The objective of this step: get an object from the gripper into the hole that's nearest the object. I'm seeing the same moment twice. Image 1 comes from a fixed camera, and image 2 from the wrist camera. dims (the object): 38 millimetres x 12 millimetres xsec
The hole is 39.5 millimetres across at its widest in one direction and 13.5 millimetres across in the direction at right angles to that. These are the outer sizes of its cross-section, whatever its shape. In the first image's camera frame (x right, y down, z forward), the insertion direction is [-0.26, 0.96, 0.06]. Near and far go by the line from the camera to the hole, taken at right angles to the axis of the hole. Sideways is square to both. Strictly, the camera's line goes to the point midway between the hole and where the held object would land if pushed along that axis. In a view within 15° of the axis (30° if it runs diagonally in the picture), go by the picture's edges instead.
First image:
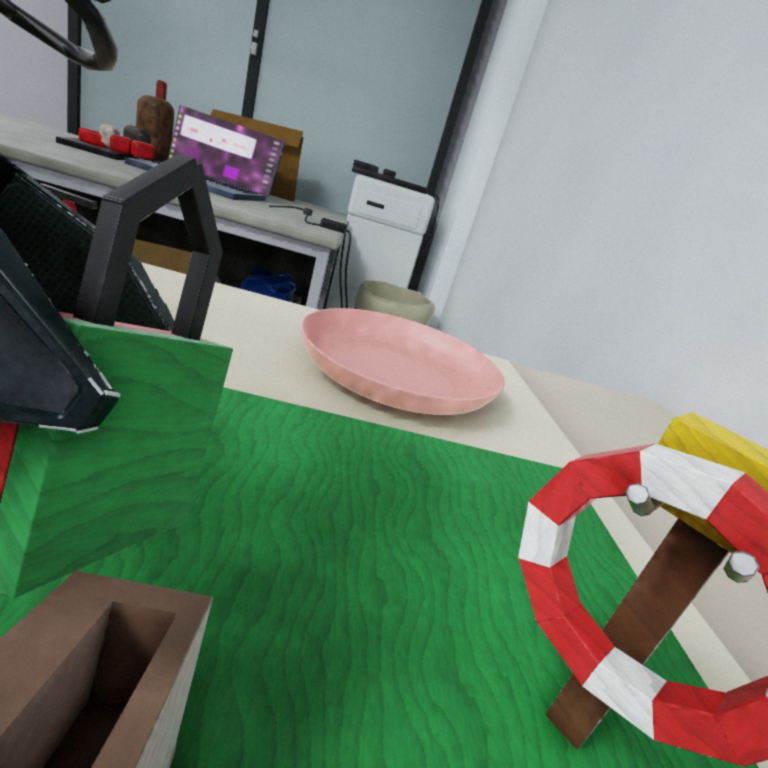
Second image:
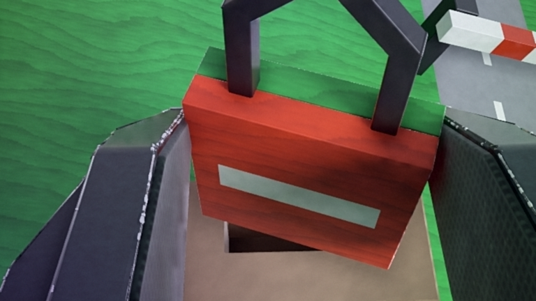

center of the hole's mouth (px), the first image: (101, 670)
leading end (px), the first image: (92, 540)
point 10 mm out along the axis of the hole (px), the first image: (114, 616)
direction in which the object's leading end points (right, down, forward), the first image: [-0.27, 0.96, 0.05]
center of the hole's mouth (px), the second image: (308, 224)
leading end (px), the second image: (301, 215)
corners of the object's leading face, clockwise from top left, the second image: (221, 165), (400, 216), (388, 270), (201, 215)
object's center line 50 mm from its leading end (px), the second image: (319, 50)
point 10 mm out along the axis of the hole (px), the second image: (311, 205)
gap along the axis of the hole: 20.8 mm
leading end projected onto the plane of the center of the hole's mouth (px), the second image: (296, 255)
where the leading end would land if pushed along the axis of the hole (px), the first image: (65, 650)

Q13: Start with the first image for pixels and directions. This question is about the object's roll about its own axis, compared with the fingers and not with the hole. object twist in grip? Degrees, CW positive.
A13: +19°

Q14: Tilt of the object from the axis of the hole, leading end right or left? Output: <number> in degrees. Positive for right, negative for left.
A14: -1

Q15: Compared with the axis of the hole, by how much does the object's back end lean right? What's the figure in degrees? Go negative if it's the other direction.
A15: 1

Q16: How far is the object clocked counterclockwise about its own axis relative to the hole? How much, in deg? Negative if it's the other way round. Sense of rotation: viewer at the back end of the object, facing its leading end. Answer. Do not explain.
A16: -19

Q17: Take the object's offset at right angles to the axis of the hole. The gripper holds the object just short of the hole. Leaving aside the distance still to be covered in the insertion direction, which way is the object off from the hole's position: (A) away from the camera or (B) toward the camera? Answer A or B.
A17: A

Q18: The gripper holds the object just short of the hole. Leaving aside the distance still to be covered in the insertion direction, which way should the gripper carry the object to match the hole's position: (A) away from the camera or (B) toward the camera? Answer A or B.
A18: B

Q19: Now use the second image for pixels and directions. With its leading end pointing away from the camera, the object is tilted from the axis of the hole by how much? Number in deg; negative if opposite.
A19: -1
